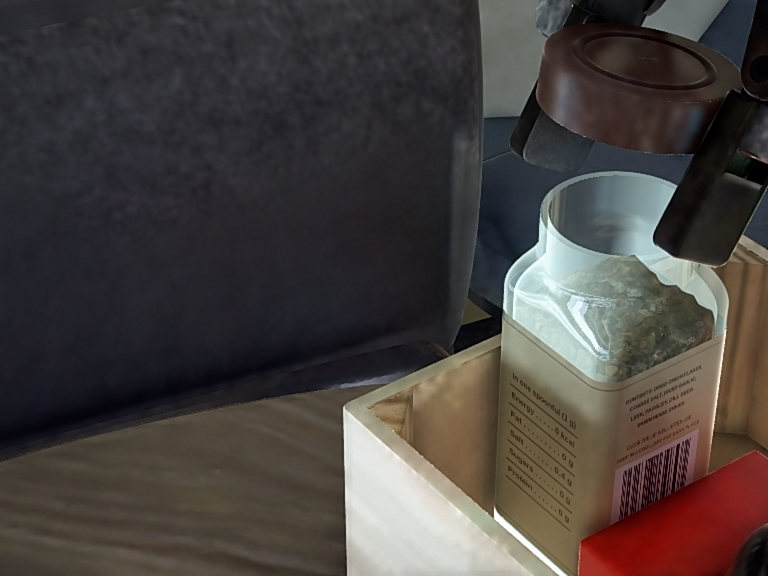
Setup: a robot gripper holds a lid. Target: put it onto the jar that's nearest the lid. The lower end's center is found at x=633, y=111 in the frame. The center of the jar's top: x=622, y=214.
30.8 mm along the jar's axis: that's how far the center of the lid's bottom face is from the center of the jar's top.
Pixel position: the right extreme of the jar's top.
x=706, y=221
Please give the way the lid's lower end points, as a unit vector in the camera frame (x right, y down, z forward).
[-0.14, 0.87, 0.48]
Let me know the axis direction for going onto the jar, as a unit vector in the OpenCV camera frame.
[0.00, 0.82, 0.58]
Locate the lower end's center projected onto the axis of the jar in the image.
x=632, y=99
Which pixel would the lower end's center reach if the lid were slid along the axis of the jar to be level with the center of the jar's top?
x=623, y=227
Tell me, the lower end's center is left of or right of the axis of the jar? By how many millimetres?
0.4 mm right
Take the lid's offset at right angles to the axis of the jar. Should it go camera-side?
No.
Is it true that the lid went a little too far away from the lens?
No
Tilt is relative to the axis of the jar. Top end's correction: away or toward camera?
toward
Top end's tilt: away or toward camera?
away
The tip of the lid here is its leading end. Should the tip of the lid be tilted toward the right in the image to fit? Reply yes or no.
yes
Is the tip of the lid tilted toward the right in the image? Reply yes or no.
no
